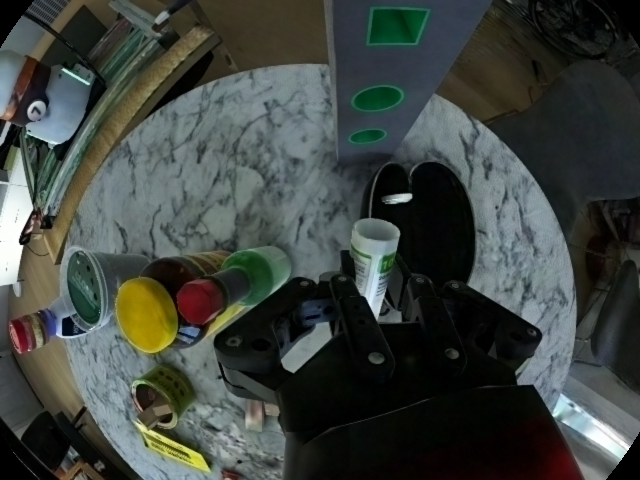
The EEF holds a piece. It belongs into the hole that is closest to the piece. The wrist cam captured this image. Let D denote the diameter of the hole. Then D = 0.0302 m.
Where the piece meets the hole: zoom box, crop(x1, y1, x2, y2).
crop(230, 20, 550, 340)
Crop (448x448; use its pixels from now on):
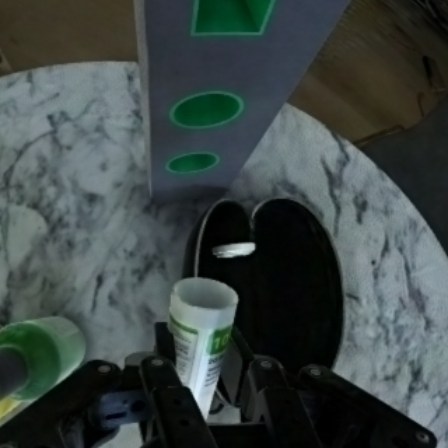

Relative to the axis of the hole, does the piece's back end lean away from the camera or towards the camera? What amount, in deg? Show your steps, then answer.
If it were straight, the piece would be seen about 90° from end-on
It's seen about 117° from end-on
Its back end leans 117 - 90 = 27° away from the camera, so its leading end points towards the camera
Final answer: away, 27°

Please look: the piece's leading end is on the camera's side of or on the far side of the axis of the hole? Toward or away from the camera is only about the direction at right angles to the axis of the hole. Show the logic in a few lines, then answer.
Leading end at (205, 292), hole at (206, 111)
Gap along the axis ≈ 80.1 mm
Pushed straight in, it lands at (175, 119)
Its miss has a component of 2.6 px away from the camera
Scale that way ≈ 1.01 px/mm
Offset = 2.6 / 1.01 = 2.6 mm
Final answer: far side

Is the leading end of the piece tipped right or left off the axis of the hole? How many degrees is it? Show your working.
Leading end at (205, 292)
50 mm back along its center line: (188, 381)
If it were straight, that would be at (218, 407)
The difference has a component of 31.3 px left
At about 2.13 px/mm, that's 31.3 / 2.13 = 14.7 mm
Its back end leans asin(14.7 / 50) = 17° that way, so its leading end points right
Final answer: right, 17°

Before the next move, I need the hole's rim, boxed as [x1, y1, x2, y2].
[173, 93, 239, 126]

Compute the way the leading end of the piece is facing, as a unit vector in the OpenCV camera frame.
[0.05, -0.85, -0.52]

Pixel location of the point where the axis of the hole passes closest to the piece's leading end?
(240, 287)
